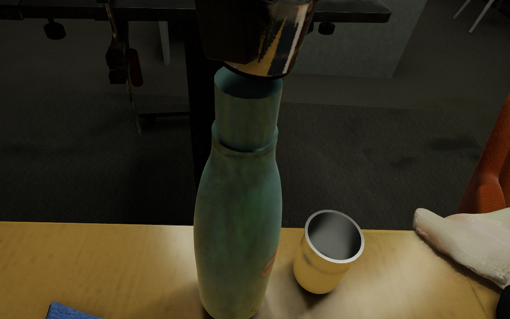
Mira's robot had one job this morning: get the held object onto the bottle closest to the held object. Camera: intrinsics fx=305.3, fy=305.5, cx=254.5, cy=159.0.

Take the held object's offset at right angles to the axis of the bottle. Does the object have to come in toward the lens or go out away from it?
in

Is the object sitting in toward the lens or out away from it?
out

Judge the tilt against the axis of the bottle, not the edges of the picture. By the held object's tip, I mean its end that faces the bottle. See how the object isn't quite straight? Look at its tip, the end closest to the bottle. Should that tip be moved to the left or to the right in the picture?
Right

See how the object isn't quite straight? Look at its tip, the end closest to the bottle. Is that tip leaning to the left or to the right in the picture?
Left

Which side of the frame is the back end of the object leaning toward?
Right

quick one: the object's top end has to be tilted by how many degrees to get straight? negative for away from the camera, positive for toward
-5°

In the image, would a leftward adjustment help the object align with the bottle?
Yes

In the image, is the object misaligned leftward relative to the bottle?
No
